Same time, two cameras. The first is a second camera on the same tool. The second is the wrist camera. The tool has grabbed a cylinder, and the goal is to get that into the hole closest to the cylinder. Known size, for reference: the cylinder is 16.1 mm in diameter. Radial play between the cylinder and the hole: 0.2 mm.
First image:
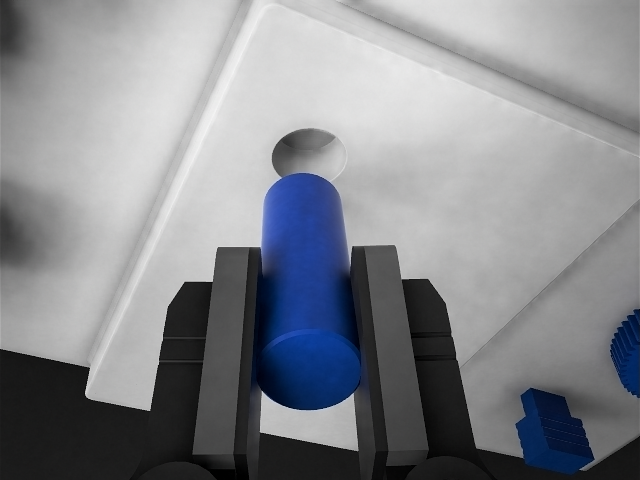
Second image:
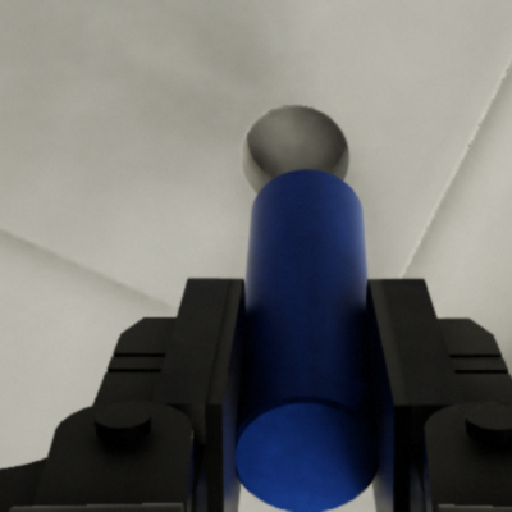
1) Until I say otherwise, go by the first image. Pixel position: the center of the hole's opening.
(309, 158)
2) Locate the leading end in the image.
(302, 206)
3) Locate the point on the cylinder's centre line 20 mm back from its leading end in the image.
(304, 261)
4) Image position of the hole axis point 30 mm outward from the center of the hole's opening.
(315, 256)
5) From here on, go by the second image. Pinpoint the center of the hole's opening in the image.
(294, 157)
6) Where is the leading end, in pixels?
(307, 216)
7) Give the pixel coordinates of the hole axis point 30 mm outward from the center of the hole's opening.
(289, 217)
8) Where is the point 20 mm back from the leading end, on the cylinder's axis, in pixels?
(306, 299)
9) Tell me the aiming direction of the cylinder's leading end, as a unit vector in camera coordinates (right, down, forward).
[0.03, -0.41, 0.91]
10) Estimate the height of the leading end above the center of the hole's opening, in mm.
19
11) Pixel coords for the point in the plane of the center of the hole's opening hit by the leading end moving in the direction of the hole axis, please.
(308, 178)
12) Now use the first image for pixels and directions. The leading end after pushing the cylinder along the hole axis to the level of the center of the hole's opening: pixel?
(299, 147)
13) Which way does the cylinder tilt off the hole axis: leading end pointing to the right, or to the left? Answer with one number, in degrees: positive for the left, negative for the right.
0
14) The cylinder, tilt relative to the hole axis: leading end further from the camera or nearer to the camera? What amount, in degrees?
14° further
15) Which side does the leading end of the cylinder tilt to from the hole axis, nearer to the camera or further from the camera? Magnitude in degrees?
14° further
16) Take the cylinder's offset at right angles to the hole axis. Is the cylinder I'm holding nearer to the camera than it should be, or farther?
It's nearer than it should be.
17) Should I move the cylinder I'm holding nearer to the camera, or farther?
I should move it farther.
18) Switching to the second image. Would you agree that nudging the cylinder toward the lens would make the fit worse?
No
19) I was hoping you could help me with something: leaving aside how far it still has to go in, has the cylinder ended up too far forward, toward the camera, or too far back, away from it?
back
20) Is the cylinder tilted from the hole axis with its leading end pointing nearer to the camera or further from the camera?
Nearer
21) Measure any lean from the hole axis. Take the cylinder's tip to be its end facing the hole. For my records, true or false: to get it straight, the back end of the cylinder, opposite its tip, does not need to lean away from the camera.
True
